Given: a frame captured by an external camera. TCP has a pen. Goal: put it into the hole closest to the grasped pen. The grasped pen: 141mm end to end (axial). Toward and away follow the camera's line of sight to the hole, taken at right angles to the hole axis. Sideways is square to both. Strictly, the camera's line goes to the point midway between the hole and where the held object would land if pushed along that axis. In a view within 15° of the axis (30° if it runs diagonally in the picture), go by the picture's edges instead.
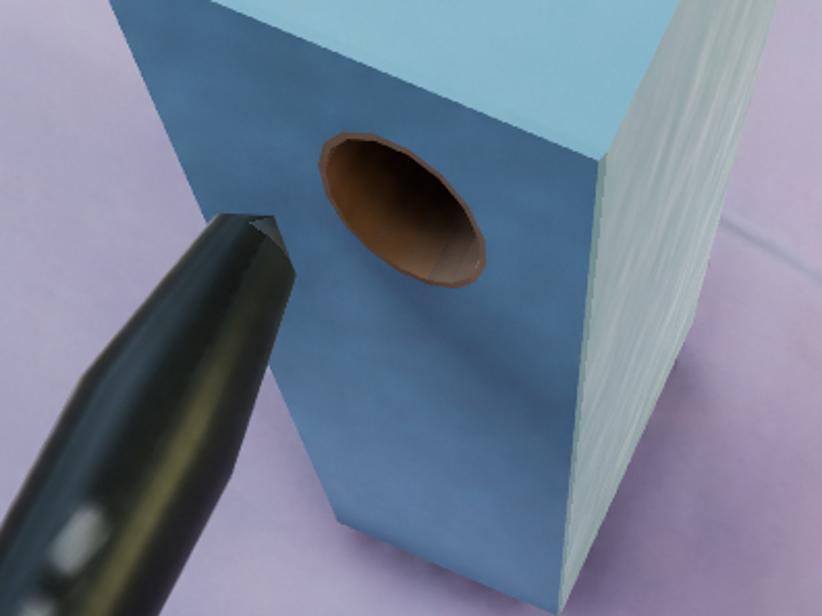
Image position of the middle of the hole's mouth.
(403, 216)
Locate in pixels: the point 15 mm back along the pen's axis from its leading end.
(172, 403)
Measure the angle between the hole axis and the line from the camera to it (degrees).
59
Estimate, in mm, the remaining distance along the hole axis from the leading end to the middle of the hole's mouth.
3.6 mm
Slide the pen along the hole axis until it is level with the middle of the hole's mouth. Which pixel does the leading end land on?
(296, 172)
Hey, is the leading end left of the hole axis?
yes
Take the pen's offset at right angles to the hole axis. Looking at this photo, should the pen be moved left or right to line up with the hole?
It should be moved right.
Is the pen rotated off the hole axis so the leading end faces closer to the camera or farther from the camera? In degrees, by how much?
4° closer
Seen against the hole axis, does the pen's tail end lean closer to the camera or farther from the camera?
farther
